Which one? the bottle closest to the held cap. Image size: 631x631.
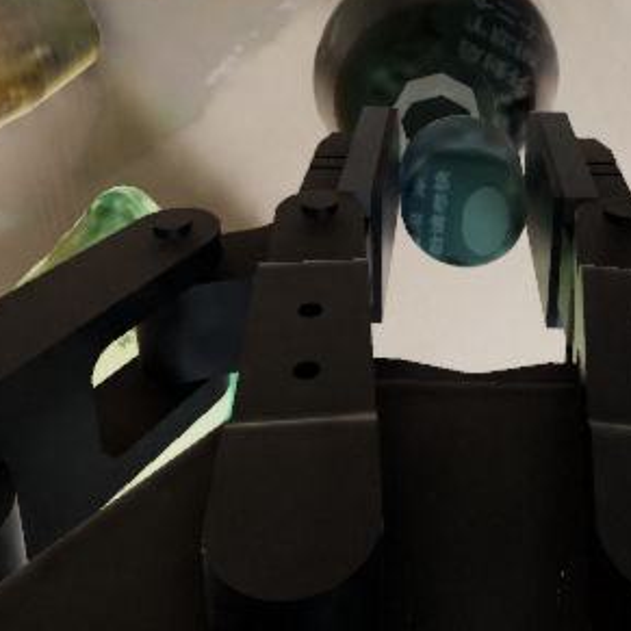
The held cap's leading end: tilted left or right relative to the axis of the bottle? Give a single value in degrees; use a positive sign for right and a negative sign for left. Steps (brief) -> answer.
Leading end at (461, 173)
10 mm back along its center line: (463, 198)
If it were straight, that would be at (463, 194)
The difference has a component of 0.5 px left
At about 5.54 px/mm, that's 0.5 / 5.54 = 0.1 mm
Its tail end leans asin(0.1 / 10) = 1° that way, so its leading end points right
Answer: 1
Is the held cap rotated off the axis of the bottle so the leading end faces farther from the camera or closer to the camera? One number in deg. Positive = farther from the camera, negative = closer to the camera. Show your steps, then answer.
Leading end at (461, 173)
10 mm back along its center line: (463, 198)
If it were straight, that would be at (463, 194)
The difference has a component of 3.8 px farther from the camera
At about 5.15 px/mm, that's 3.8 / 5.15 = 0.7 mm
Its tail end leans asin(0.7 / 10) = 4° that way, so its leading end points closer to the camera
Answer: -4
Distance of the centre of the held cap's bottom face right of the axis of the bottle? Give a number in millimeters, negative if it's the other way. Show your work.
Leading end at (461, 173), bottle at (436, 133)
Gap along the axis ≈ 13.9 mm
Pushed straight on, it lands at (459, 147)
Its miss has a component of 22.2 px right
Scale that way ≈ 4.81 px/mm
Offset = 22.2 / 4.81 = 4.6 mm
Answer: 4.6
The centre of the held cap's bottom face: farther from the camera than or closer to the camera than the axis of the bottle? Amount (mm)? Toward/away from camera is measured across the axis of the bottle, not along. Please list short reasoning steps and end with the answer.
Leading end at (461, 173), bottle at (436, 133)
Gap along the axis ≈ 13.9 mm
Pushed straight on, it lands at (459, 147)
Its miss has a component of 14.8 px farther from the camera
Scale that way ≈ 4.55 px/mm
Offset = 14.8 / 4.55 = 3.3 mm
Answer: 3.3 mm farther
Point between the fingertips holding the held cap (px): (462, 172)
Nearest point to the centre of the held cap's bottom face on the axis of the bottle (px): (436, 158)
